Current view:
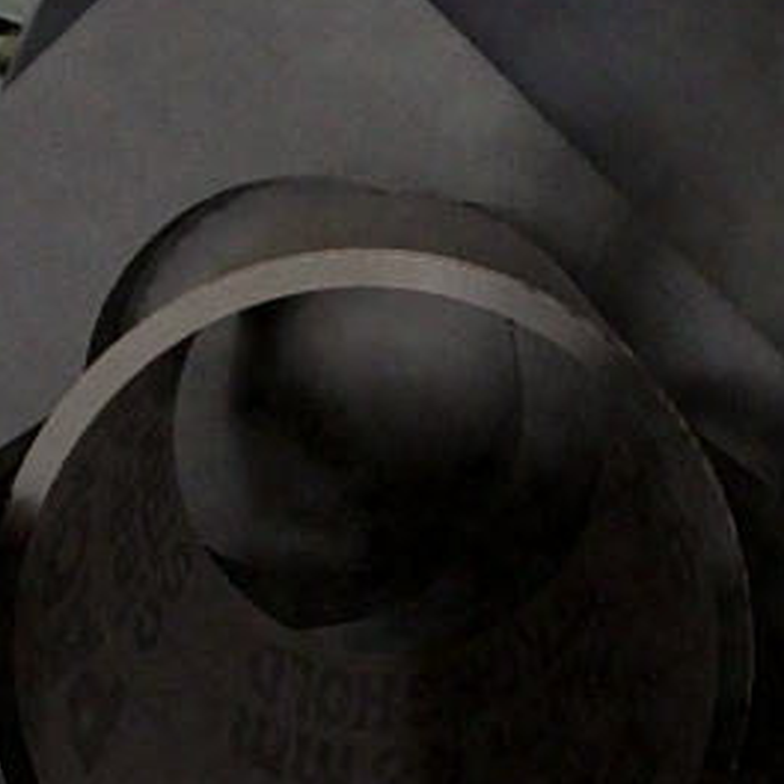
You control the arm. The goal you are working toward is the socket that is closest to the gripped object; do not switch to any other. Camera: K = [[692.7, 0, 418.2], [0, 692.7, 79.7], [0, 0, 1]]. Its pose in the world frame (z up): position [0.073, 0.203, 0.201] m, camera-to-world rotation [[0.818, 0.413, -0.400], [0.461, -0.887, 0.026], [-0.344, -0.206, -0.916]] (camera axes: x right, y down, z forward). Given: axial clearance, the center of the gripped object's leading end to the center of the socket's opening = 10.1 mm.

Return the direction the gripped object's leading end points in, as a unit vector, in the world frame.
[-0.38, 0.00, -0.93]
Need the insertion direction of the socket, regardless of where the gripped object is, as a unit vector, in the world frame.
[-0.37, -0.02, -0.93]
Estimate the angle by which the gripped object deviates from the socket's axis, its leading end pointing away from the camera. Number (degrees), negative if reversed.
-1
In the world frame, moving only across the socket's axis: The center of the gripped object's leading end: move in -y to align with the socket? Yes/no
yes
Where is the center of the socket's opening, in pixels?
(301, 398)
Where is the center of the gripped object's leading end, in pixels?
(388, 432)
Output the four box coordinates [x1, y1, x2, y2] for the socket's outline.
[82, 175, 523, 628]
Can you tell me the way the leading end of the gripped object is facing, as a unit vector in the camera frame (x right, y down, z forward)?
[0.01, 0.04, 1.00]
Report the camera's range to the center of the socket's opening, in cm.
14.8 cm
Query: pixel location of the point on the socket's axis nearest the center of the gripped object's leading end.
(291, 421)
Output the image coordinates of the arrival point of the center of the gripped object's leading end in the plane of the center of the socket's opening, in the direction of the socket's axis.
(391, 408)
